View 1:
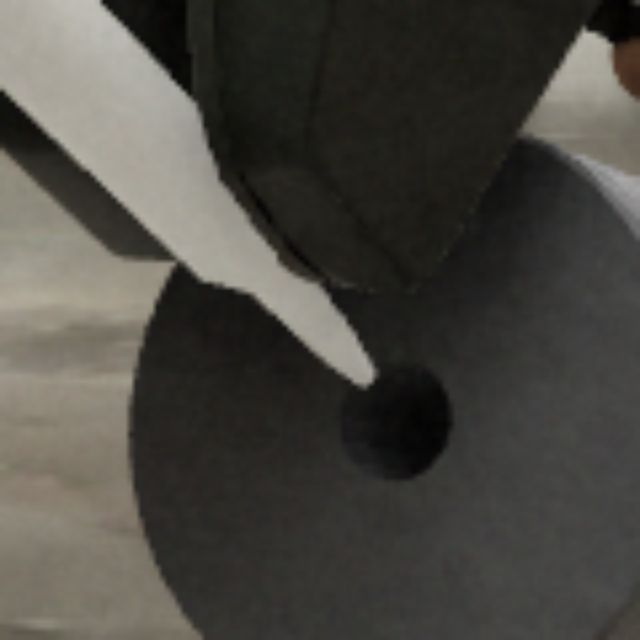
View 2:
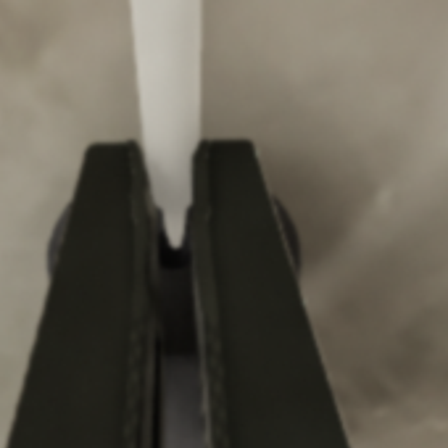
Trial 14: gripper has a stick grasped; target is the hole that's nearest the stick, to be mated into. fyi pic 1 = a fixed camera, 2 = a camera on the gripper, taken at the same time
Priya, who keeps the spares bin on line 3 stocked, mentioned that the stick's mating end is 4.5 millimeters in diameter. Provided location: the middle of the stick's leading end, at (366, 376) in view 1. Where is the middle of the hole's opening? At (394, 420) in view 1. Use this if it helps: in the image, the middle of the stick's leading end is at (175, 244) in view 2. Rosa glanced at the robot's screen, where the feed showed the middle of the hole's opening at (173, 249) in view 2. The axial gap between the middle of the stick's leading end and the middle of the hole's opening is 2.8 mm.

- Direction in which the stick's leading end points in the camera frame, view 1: [0.44, 0.29, 0.85]
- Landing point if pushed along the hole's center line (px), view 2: (176, 261)
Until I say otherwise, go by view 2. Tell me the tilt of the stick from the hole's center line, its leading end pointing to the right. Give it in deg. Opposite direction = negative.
0.5
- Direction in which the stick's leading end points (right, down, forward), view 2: [0.08, 0.38, 0.92]
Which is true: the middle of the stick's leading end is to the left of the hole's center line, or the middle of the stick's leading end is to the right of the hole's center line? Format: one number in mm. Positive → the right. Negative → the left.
0.3
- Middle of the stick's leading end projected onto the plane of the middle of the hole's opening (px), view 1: (393, 382)
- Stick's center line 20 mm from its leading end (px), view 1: (173, 181)
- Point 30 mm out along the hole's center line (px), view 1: (49, 351)
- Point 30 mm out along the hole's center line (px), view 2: (168, 28)
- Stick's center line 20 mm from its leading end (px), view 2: (172, 156)
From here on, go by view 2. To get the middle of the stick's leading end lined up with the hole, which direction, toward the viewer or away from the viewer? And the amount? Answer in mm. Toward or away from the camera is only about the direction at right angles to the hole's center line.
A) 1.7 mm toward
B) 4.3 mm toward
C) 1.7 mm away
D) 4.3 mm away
C
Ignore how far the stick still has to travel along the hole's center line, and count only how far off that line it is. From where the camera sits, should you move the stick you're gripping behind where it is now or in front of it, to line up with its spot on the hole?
Behind
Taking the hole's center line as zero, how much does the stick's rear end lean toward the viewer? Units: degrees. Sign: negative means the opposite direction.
16.2
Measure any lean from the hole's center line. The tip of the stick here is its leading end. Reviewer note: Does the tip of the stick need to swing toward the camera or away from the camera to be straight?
The tip needs to swing 16.2° toward the camera.
